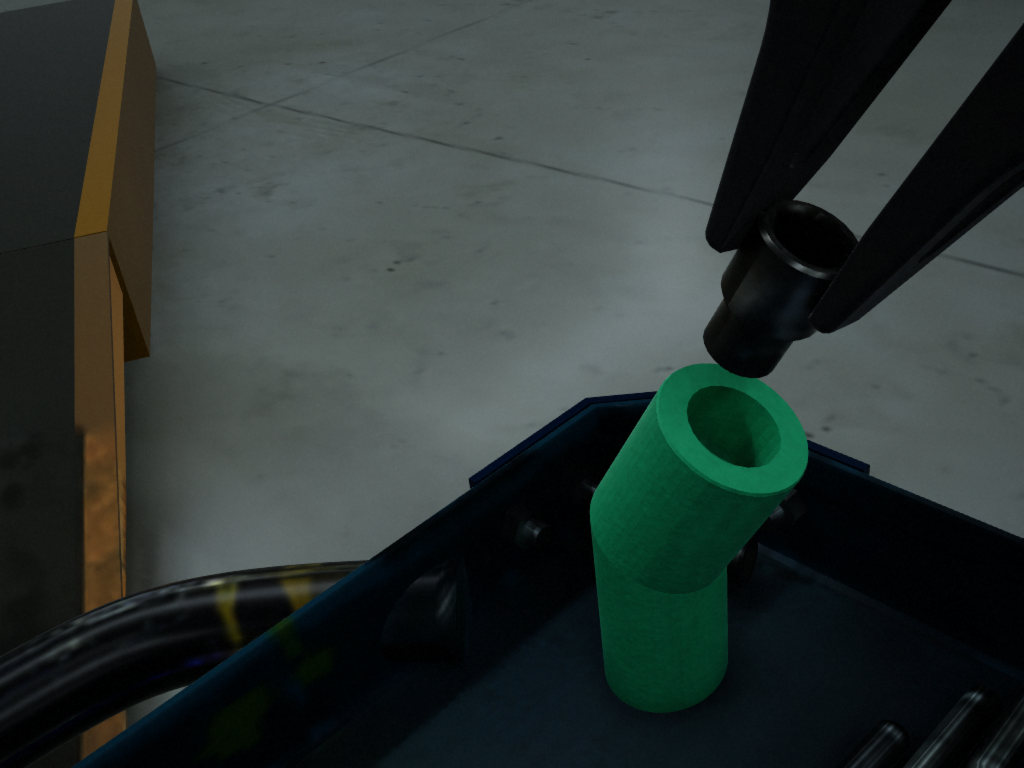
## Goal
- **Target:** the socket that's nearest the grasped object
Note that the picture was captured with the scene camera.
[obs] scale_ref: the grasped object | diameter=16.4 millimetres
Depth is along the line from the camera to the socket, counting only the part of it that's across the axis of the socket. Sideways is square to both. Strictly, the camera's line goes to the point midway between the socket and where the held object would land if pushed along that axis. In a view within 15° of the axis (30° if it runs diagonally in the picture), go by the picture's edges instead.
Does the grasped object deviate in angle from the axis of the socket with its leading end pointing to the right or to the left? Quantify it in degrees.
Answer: 1° right
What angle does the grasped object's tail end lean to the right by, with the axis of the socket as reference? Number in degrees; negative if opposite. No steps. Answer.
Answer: -1
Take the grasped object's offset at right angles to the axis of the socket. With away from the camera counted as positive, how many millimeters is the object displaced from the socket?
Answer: -6.5 mm
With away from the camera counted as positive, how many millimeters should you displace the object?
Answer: 6.5 mm
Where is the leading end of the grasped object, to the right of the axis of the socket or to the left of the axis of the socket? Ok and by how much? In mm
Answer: 6.6 mm left
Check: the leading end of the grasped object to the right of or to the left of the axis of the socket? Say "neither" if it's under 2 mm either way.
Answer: left
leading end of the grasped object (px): [738, 350]
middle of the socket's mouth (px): [734, 425]
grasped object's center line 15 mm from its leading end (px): [780, 284]
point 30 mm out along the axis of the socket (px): [819, 309]
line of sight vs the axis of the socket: 48°
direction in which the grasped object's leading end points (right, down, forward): [-0.28, 0.63, 0.72]
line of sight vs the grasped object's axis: 51°
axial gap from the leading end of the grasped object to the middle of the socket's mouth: 19.6 mm
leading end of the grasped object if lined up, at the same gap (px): [787, 352]
